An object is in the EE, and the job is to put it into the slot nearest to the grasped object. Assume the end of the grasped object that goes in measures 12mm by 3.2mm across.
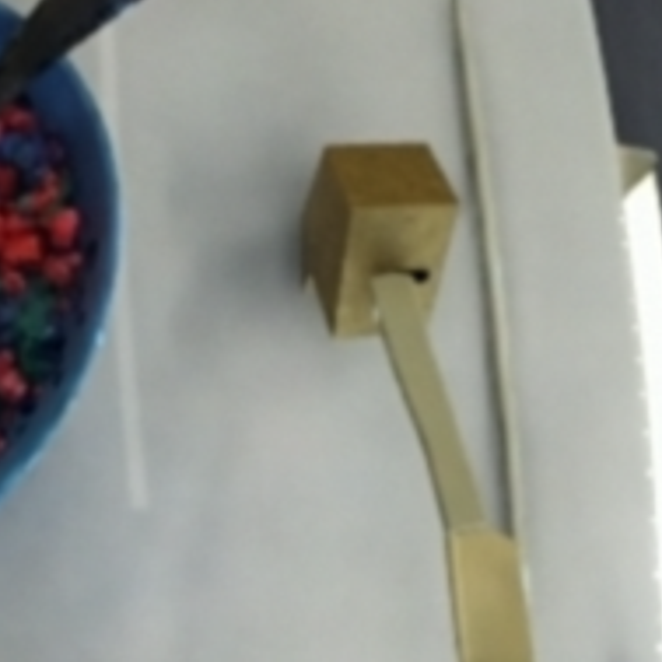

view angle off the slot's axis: 46°
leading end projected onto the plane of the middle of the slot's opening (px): [386, 269]
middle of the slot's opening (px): [402, 277]

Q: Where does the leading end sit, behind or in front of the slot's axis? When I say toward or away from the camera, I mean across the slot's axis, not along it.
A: in front

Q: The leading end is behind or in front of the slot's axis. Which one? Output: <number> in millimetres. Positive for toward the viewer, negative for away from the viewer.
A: 4.8
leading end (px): [388, 275]

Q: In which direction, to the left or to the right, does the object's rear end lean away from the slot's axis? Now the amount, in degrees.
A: 5° left

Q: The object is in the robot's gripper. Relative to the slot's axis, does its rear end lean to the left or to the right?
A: left
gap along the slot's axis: 2.1 mm

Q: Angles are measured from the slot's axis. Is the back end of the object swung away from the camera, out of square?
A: No

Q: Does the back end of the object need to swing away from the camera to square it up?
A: Yes
